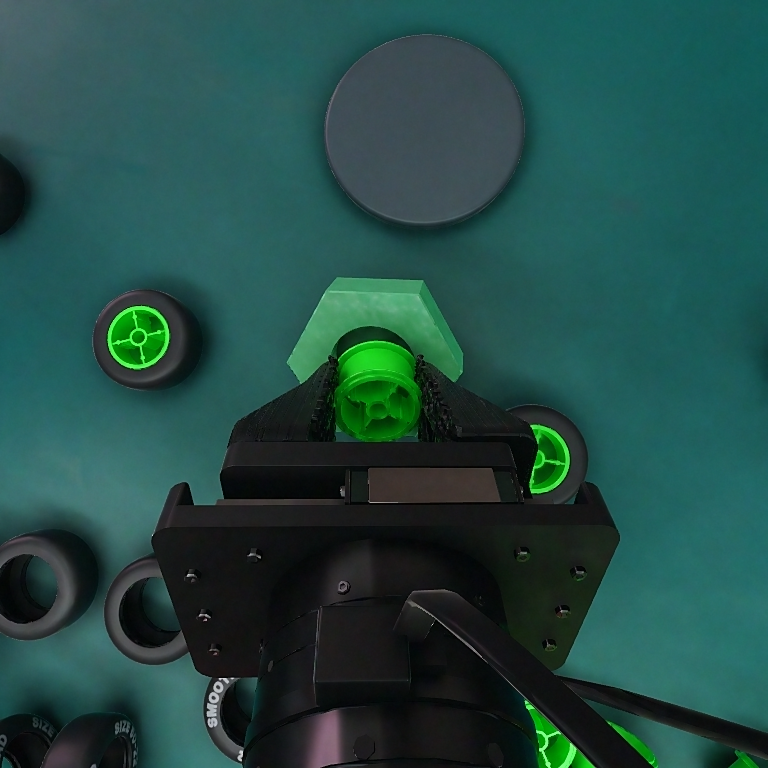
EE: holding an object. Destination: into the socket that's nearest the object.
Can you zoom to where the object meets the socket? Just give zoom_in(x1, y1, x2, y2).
zoom_in(270, 280, 460, 470)
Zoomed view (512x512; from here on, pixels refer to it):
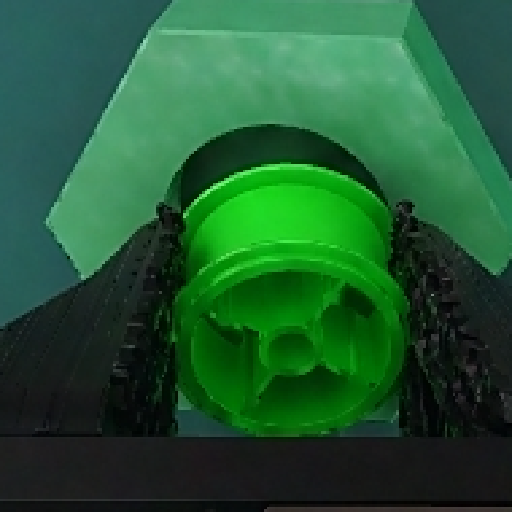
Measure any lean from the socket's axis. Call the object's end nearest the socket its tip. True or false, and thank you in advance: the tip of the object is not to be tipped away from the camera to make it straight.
False
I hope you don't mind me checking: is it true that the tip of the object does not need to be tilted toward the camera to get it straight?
Yes
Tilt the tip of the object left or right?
Right
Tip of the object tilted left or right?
Left
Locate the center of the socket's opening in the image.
(276, 236)
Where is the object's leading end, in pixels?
(286, 257)
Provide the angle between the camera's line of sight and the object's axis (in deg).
36°
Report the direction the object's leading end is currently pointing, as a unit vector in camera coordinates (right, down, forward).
[-0.04, -0.60, 0.80]
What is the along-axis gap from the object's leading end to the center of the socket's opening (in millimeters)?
7.3 mm
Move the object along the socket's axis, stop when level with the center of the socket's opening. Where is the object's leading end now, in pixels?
(293, 237)
